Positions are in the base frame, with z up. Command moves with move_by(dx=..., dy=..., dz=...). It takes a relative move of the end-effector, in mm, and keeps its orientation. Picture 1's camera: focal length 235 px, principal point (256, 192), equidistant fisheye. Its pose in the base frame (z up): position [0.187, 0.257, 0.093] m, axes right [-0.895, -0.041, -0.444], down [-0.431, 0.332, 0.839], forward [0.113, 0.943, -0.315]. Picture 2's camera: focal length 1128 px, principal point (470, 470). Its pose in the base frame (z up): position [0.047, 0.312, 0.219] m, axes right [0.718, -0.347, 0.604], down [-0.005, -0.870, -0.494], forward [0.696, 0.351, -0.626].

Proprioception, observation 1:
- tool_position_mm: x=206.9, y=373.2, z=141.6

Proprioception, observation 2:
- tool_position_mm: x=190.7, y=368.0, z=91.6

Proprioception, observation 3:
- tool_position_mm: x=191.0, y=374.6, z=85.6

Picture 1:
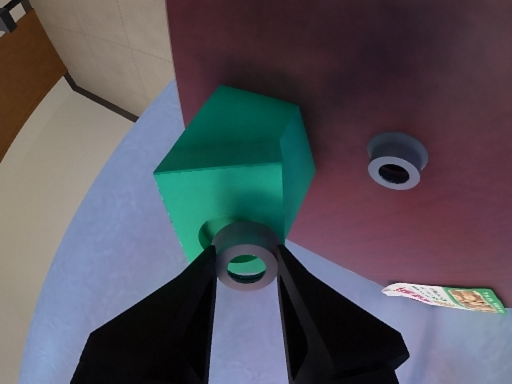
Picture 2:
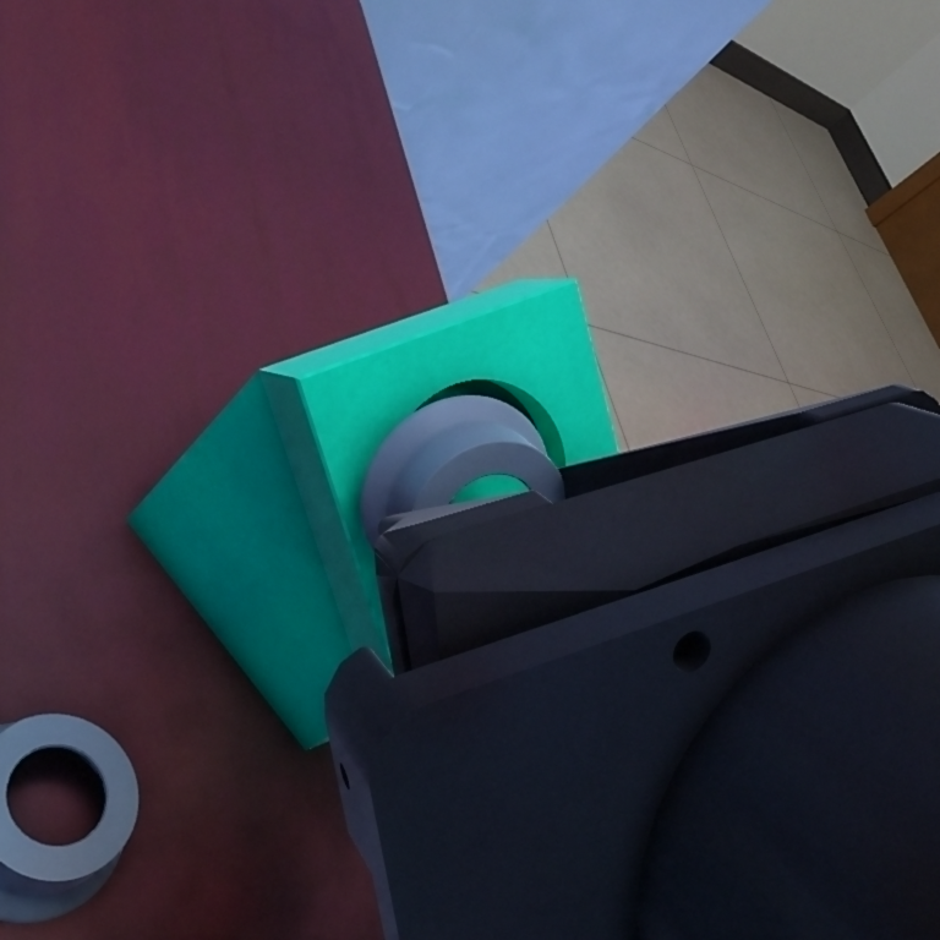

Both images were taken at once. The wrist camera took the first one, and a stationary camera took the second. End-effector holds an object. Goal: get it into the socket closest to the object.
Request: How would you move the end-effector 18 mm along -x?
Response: move_by(dx=-18.0, dy=0.0, dz=0.0)
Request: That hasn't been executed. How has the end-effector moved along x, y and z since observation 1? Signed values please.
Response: x=-15.9, y=1.4, z=-56.0
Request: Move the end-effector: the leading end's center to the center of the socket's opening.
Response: move_by(dx=9.3, dy=3.6, dz=-1.7)
